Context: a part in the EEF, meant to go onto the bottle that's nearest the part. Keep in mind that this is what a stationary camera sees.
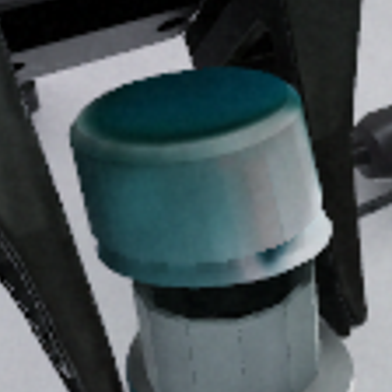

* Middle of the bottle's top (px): (223, 267)
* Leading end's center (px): (211, 232)
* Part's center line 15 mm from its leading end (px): (198, 150)
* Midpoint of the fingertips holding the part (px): (237, 375)
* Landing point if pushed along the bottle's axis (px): (214, 253)

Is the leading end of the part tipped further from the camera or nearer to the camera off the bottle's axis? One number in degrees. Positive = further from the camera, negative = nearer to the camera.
-9

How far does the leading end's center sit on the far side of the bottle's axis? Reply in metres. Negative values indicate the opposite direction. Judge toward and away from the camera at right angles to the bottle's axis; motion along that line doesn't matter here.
+0.0045

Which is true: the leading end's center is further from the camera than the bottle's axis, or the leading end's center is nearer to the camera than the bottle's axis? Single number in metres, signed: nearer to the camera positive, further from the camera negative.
-0.0045
